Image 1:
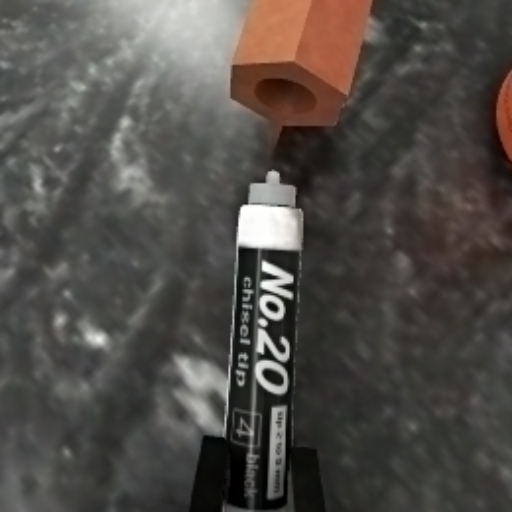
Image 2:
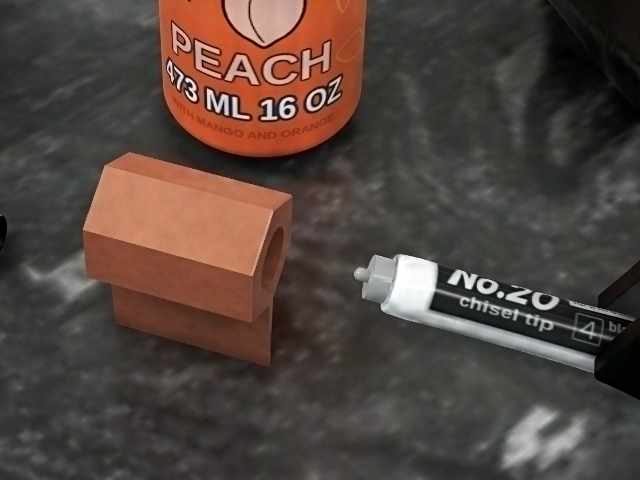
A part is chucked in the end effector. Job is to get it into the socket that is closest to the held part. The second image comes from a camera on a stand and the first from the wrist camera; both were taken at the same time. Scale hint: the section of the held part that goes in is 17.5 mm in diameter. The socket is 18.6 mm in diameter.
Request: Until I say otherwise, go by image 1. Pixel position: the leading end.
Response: (273,170)
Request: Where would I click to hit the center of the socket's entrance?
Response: (285,96)
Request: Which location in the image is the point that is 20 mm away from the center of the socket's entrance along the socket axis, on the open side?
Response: (267,158)
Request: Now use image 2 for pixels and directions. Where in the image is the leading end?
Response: (354,272)
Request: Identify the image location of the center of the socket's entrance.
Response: (272,258)
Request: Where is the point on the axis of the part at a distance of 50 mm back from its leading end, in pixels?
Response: (524,319)
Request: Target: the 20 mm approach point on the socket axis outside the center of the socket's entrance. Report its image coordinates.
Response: (340,277)
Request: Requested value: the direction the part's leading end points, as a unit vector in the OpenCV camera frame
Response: [-0.95, -0.27, -0.14]
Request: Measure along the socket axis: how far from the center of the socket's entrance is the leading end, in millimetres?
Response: 23 mm
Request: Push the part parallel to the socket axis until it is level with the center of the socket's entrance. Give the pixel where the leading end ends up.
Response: (275,251)
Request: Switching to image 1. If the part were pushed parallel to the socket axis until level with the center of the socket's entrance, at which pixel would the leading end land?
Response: (294,98)
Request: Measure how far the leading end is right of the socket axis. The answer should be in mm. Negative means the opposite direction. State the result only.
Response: 3
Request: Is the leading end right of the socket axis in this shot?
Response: Yes
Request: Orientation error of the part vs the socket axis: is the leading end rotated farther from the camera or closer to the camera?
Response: Closer
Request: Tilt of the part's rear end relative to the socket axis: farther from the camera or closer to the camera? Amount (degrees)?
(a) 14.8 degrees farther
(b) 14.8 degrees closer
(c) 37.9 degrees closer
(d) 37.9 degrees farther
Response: a
